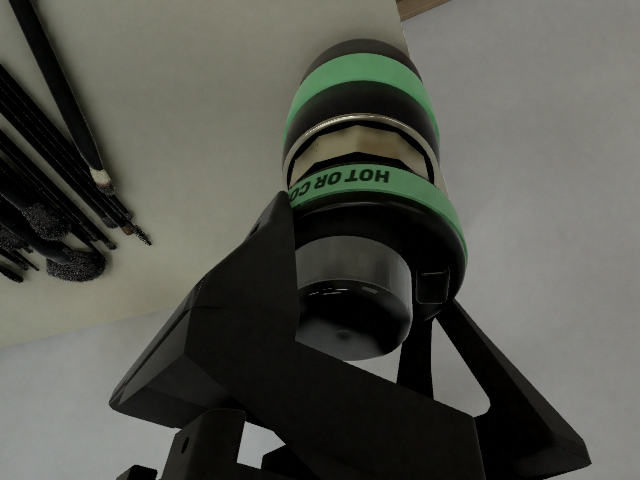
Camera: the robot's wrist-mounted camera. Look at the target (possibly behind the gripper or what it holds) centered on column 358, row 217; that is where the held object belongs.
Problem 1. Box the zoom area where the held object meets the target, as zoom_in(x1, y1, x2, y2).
zoom_in(250, 20, 630, 400)
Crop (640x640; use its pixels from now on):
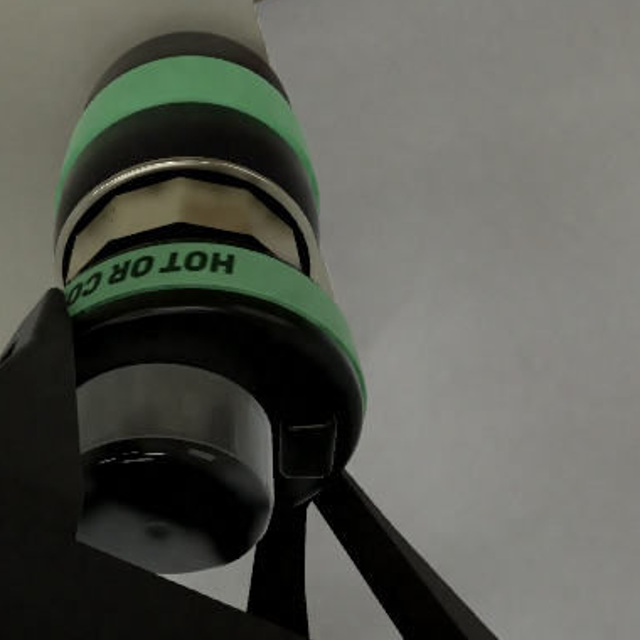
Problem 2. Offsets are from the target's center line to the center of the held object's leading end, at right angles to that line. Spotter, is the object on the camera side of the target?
Yes
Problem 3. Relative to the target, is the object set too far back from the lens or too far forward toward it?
Too far forward toward the lens, 4 mm.
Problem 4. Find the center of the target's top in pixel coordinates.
x=183, y=332
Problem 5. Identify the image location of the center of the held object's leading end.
x=189, y=364
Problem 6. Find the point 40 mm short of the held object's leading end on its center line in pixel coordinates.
x=187, y=503
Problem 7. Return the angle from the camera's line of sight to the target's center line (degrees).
41°
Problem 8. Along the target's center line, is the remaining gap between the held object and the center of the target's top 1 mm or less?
No
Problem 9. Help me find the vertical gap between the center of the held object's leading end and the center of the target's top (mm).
16 mm
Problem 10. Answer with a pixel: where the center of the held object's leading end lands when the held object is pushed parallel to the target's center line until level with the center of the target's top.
x=189, y=321
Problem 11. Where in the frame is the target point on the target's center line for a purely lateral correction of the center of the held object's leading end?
x=182, y=374
